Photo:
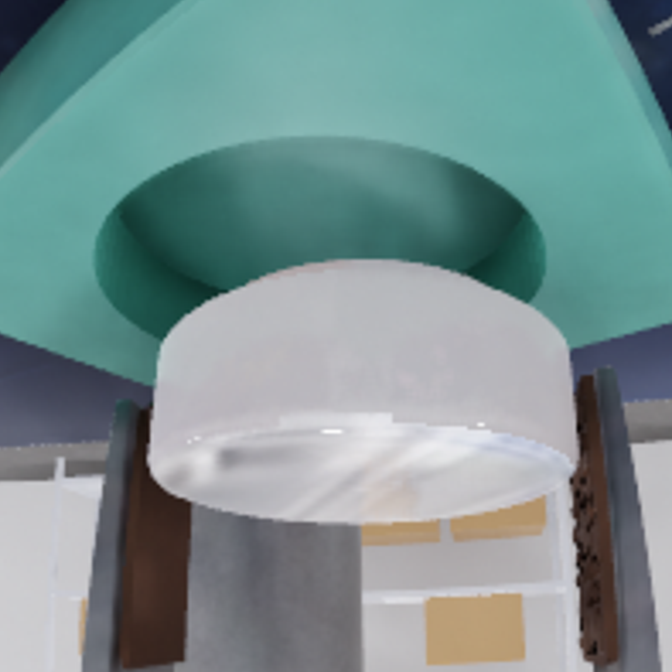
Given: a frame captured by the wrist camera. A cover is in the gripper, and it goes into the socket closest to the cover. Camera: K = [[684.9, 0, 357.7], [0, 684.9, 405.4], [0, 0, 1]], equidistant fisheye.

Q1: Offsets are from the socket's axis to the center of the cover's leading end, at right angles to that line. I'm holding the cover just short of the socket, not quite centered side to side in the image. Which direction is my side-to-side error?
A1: Rightward.
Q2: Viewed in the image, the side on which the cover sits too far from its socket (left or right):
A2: Right
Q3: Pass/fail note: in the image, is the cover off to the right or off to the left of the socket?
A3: Off to the right
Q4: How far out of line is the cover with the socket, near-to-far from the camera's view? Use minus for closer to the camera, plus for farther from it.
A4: +16.7 mm
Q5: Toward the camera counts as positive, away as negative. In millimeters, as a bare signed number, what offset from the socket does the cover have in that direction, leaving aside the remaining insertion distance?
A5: -16.7
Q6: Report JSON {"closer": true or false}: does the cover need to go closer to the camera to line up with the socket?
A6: {"closer": true}
